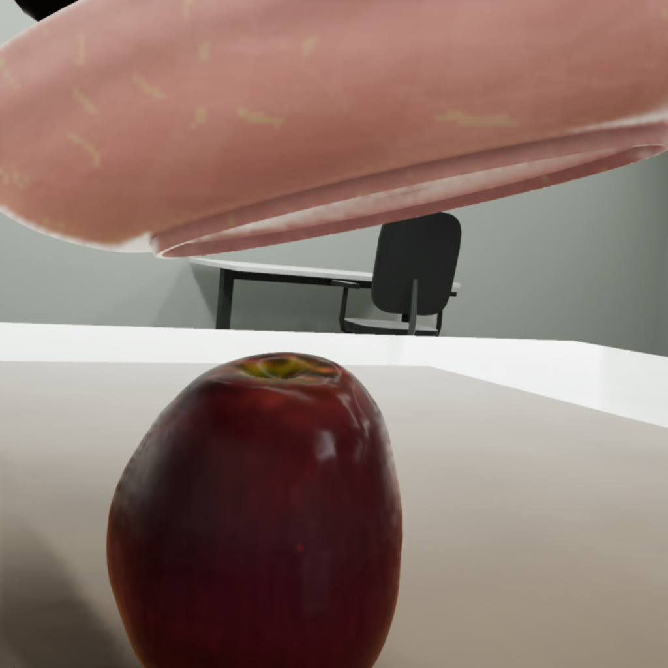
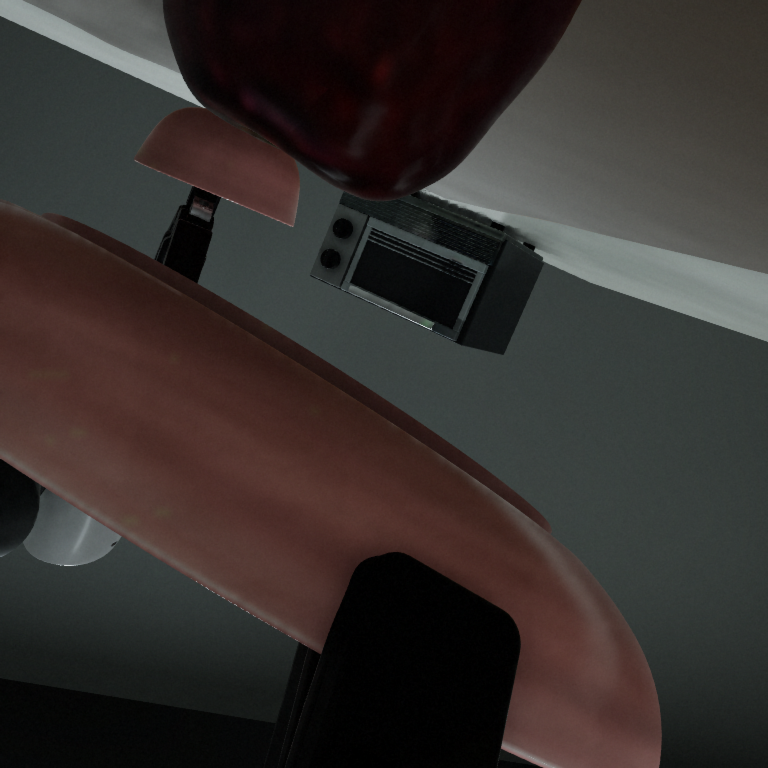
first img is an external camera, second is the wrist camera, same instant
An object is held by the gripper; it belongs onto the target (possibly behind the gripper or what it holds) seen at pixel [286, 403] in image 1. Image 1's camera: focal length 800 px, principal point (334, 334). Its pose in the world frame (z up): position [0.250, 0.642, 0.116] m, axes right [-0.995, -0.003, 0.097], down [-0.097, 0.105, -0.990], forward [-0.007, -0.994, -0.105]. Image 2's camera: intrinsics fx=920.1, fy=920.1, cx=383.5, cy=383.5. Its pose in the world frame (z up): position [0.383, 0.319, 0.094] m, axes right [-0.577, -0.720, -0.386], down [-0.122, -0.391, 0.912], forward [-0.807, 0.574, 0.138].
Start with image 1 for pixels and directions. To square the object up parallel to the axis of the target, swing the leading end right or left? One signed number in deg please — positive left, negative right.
17
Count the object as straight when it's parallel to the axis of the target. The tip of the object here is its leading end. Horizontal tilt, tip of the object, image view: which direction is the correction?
Left
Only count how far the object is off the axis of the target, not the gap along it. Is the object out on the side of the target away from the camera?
Yes
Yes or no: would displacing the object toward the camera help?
Yes
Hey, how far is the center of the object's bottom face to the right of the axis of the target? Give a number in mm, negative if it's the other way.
24.5
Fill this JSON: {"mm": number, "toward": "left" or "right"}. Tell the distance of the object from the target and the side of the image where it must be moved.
{"mm": 24.5, "toward": "left"}
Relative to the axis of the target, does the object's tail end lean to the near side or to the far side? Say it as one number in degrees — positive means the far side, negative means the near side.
1
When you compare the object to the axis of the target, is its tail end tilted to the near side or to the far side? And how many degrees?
Far side, 1 deg
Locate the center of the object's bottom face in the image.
(405, 208)
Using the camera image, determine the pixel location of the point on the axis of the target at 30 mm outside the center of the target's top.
(297, 284)
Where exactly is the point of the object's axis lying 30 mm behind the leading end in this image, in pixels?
(381, 85)
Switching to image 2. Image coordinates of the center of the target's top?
(316, 114)
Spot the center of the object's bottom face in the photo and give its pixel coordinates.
(300, 381)
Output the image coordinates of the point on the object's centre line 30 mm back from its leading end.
(225, 501)
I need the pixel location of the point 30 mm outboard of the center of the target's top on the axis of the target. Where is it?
(256, 264)
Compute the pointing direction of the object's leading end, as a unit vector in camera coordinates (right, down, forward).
[0.52, -0.84, 0.12]
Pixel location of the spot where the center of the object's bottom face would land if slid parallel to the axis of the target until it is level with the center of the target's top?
(392, 157)
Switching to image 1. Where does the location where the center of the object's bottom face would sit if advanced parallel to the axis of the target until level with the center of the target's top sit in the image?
(383, 413)
